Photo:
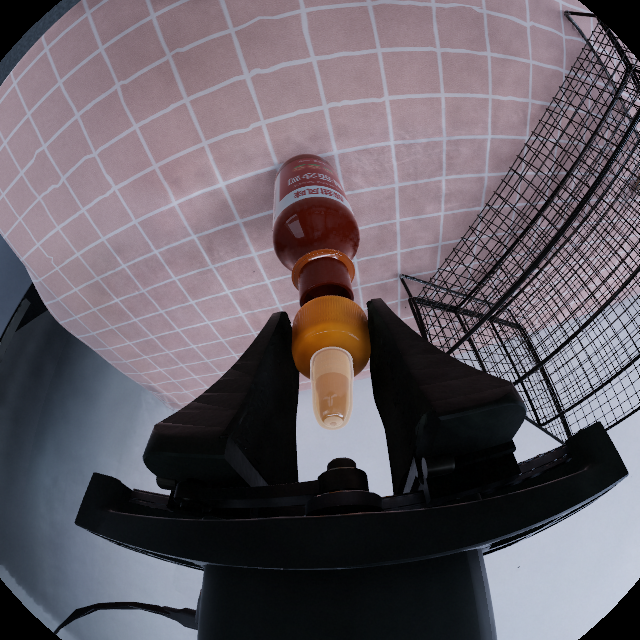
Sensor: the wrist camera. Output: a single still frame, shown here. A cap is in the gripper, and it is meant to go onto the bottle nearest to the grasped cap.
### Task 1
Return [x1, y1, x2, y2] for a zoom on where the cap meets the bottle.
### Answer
[240, 260, 470, 490]
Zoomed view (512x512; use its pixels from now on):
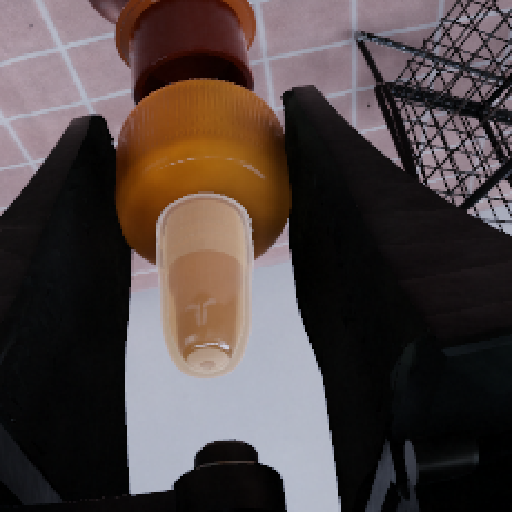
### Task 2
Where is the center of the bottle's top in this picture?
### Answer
(194, 93)
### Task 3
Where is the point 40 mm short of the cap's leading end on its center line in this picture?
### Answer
(212, 314)
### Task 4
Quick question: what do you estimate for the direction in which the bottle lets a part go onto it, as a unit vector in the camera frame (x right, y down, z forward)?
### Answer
[-0.10, -0.76, 0.64]
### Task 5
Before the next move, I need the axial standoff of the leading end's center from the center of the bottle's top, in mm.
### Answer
13 mm
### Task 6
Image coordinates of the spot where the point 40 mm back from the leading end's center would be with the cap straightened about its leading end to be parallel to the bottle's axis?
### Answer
(232, 349)
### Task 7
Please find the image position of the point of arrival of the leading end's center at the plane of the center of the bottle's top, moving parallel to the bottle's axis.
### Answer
(193, 102)
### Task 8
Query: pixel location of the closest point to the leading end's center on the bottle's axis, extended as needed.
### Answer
(202, 142)
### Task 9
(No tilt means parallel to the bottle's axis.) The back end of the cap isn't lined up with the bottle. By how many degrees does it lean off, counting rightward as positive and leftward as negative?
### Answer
-3°
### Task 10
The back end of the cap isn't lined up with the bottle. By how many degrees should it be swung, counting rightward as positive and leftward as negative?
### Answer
+3°
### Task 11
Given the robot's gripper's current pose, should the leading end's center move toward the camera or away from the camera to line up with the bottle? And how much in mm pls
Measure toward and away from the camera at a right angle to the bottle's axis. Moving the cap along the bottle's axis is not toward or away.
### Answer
toward, 2 mm
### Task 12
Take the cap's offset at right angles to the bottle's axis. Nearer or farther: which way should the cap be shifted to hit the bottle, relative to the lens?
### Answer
Nearer
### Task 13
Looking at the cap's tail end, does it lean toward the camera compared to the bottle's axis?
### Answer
yes
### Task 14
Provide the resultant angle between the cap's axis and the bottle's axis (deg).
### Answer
17°
